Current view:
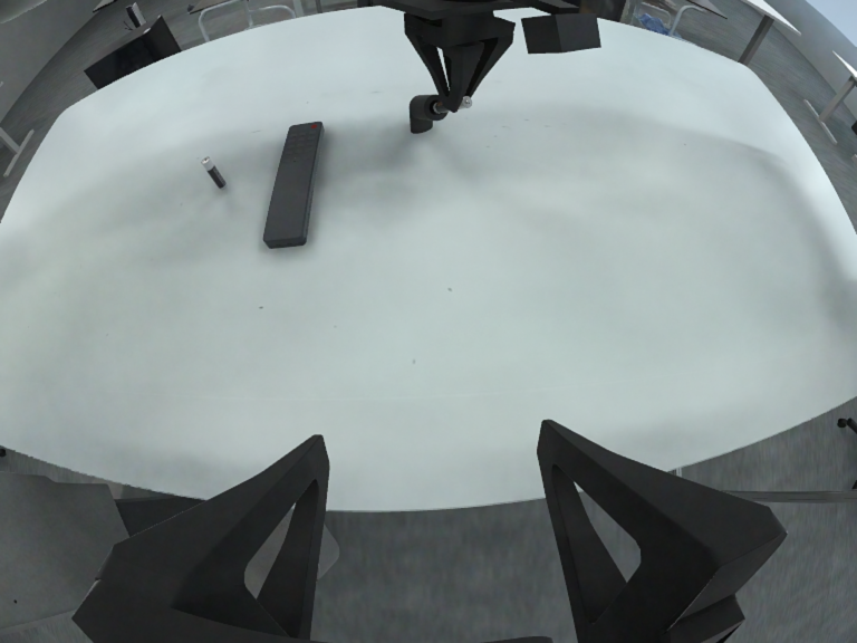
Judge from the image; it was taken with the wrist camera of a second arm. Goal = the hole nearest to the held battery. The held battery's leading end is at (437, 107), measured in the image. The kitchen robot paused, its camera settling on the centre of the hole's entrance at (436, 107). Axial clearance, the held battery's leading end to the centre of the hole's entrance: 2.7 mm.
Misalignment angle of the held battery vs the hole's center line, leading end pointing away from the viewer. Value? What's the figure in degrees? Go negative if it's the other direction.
-9
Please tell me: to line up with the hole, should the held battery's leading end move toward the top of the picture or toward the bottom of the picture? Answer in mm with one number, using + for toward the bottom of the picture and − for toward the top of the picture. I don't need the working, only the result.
0
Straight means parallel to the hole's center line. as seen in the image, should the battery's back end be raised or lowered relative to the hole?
it should be lowered.
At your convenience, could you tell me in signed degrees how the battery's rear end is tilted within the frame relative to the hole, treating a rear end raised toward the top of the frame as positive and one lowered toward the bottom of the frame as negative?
+9°
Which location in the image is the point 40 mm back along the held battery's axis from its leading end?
(465, 102)
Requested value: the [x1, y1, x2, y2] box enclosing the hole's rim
[429, 99, 444, 115]
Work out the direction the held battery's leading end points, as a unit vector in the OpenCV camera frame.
[-0.53, -0.35, 0.77]
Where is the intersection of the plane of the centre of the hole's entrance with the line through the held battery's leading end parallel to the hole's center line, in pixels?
(436, 107)
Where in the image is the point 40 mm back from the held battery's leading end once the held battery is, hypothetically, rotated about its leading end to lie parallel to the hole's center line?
(458, 109)
